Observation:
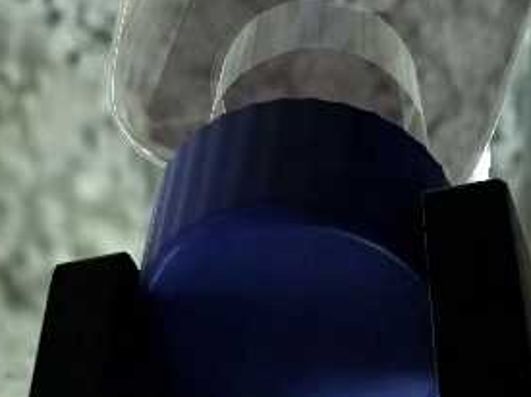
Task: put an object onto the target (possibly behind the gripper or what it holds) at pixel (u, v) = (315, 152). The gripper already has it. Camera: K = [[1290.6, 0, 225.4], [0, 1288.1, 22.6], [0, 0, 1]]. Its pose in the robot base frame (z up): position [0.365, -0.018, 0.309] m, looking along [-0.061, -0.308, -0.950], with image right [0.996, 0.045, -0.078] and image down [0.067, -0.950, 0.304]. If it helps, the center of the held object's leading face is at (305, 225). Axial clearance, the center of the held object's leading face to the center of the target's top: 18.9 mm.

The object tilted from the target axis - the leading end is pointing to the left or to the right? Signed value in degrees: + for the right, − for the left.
1

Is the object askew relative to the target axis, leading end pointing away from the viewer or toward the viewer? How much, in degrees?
Toward, 12 deg

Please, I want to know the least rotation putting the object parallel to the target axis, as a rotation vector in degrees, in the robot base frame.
[-12, 1, 0]

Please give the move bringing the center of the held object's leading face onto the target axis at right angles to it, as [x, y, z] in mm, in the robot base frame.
[0.8, -0.1, 0.0]
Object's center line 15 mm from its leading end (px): (296, 329)
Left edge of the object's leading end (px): (153, 215)
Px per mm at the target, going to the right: 8.7
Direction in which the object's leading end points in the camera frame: [0.10, -0.49, 0.86]
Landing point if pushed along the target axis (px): (308, 151)
